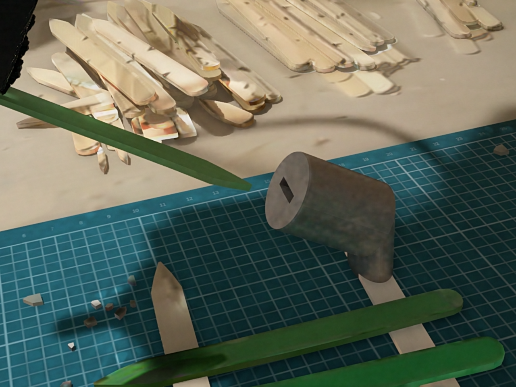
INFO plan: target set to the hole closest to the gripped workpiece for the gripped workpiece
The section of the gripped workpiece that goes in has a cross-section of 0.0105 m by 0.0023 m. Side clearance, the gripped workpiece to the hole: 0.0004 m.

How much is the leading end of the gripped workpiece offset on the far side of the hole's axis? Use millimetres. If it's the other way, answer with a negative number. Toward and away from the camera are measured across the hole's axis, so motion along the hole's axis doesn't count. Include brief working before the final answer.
Leading end at [250, 187], hole at [286, 190]
Gap along the axis ≈ 7.5 mm
Pushed straight in, it lands at [271, 194]
Its miss has a component of 12.3 px farther from the camera
Scale that way ≈ 1.53 px/mm
Offset = 12.3 / 1.53 = 8.0 mm
So: 8.0
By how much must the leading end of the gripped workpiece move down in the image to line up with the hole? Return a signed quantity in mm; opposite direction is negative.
-2.8
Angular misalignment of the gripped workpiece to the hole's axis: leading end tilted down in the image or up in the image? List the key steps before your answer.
Leading end at [250, 187]
50 mm back along its center line: [94, 129]
If it were straight, that would be at [93, 134]
The difference has a component of 5.2 px up in the image
At about 3.67 px/mm, that's 5.2 / 3.67 = 1.4 mm
Its tail end leans asin(1.4 / 50) = 2° that way, so its leading end points down in the image
So: down
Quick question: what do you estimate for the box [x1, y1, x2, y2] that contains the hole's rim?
[279, 176, 294, 204]
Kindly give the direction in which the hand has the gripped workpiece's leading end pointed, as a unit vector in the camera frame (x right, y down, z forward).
[0.85, 0.31, 0.42]
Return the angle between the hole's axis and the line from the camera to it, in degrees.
63°
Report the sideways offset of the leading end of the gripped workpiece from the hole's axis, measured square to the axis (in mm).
8.5 mm
